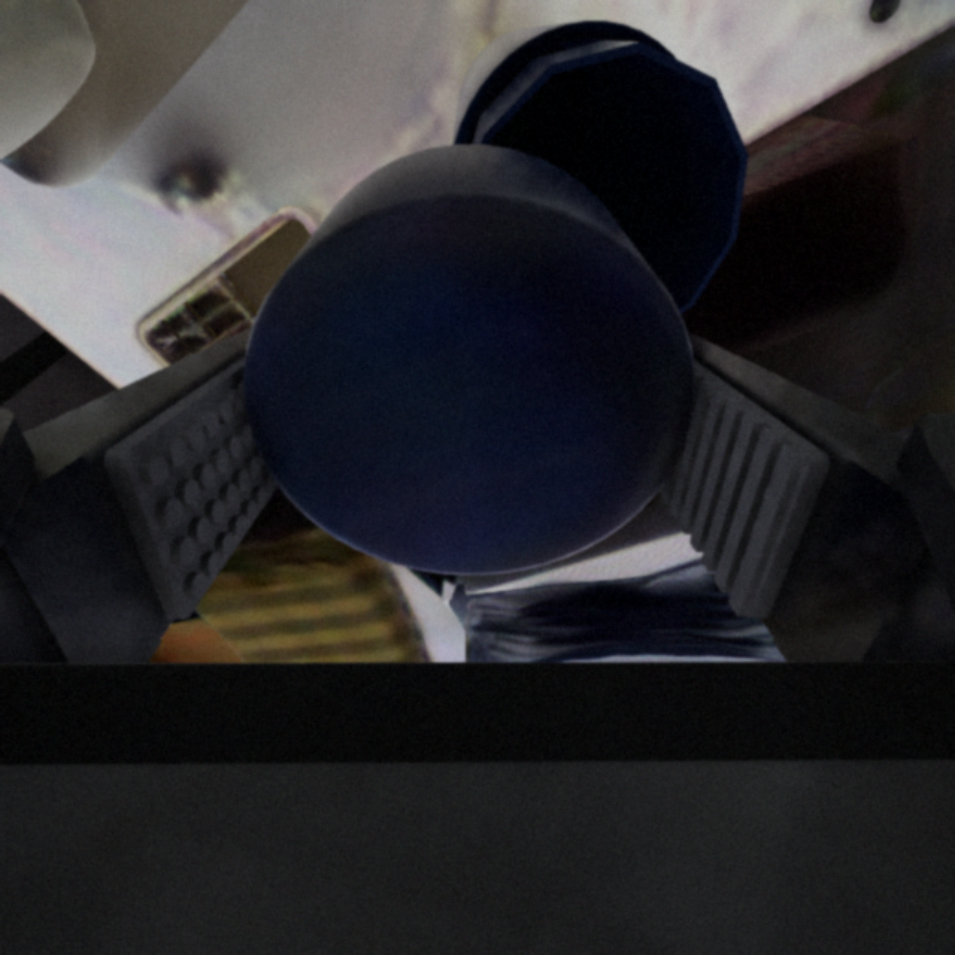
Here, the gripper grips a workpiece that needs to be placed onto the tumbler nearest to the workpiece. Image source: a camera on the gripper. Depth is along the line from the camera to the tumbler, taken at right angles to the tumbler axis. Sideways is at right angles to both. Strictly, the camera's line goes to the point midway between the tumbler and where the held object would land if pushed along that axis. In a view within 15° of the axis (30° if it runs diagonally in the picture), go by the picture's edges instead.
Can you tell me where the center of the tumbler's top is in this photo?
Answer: (600, 229)
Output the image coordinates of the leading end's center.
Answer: (471, 341)
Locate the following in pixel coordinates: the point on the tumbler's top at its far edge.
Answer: (623, 349)
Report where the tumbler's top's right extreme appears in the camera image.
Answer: (748, 172)
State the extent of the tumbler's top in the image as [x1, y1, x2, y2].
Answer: [460, 42, 745, 356]
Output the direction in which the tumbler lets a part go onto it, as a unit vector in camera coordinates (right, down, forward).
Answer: [-0.02, -0.67, 0.75]
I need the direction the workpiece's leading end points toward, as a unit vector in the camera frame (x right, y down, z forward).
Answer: [-0.01, -0.67, 0.74]
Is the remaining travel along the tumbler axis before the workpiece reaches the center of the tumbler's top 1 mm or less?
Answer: no
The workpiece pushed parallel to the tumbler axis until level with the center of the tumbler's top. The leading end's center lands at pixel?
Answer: (470, 299)
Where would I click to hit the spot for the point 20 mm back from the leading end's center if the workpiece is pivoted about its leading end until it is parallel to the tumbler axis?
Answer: (472, 395)
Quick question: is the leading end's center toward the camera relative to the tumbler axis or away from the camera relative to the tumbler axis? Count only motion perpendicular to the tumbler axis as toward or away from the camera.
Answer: away
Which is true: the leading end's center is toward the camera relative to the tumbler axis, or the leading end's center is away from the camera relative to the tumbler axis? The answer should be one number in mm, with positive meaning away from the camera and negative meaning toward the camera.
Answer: 4.3
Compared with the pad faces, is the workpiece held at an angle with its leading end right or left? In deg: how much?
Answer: right, 0.2 degrees
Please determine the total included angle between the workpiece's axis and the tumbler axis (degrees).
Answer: 0.8 degrees
